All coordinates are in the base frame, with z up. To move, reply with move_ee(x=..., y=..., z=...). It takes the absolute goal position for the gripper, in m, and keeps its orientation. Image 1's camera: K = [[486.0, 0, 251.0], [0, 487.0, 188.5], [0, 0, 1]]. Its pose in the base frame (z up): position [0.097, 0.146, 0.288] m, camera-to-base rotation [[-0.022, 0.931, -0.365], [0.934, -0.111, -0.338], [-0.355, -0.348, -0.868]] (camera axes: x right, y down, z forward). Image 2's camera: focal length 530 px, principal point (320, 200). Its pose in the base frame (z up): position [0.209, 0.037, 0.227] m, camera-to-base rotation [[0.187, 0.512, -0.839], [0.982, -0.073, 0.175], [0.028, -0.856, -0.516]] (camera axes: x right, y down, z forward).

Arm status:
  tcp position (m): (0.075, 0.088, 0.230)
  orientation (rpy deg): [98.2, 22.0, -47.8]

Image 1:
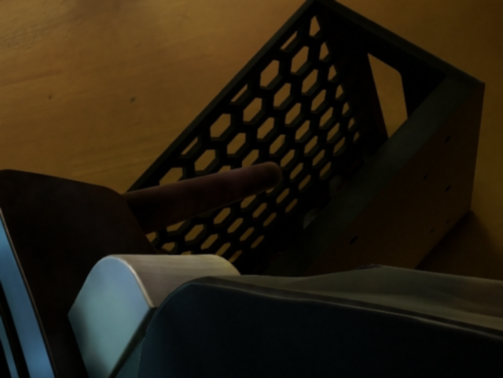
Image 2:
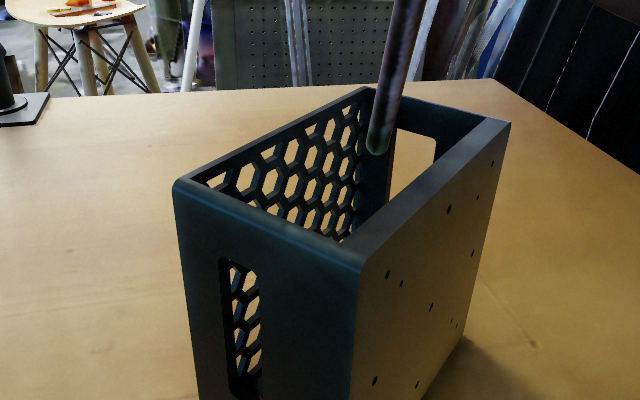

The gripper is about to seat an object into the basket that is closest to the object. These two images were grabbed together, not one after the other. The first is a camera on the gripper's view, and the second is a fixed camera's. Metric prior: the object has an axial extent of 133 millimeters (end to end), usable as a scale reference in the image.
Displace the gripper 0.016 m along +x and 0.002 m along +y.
move_ee(x=0.091, y=0.090, z=0.230)

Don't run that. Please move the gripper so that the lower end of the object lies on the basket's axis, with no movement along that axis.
move_ee(x=0.066, y=0.083, z=0.230)

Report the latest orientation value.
[98.2, 22.0, -47.8]
